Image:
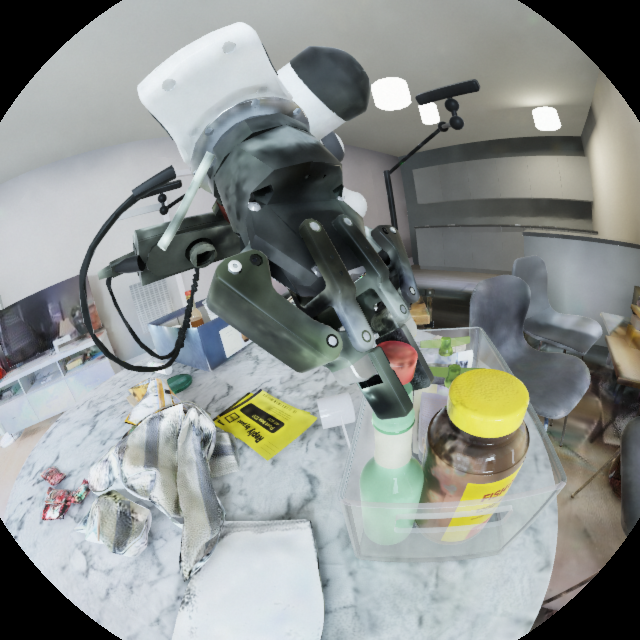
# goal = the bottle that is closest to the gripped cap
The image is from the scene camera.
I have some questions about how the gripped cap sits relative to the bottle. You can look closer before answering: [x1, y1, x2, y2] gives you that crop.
[330, 320, 430, 420]
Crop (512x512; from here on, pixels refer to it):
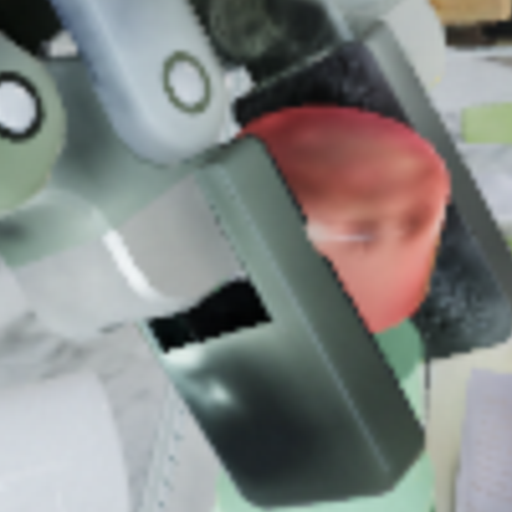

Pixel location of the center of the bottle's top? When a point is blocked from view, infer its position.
(323, 347)

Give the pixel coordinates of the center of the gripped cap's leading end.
(320, 266)

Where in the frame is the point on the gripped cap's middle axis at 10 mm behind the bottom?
(331, 187)

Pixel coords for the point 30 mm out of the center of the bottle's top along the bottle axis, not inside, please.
(313, 97)

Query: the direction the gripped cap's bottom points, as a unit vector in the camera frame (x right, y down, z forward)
[0.04, 0.90, 0.44]

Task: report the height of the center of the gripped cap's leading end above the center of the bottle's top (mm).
10.4 mm

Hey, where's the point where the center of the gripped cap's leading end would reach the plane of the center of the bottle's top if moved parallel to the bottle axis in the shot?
(323, 346)

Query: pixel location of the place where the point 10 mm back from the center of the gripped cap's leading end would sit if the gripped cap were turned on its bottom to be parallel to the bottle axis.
(317, 182)

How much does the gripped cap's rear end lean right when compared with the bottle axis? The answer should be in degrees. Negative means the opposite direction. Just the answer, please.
8

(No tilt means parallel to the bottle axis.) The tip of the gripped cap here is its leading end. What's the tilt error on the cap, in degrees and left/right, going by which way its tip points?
8° left

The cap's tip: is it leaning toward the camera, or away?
away

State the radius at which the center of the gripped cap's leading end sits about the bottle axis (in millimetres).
0.2 mm
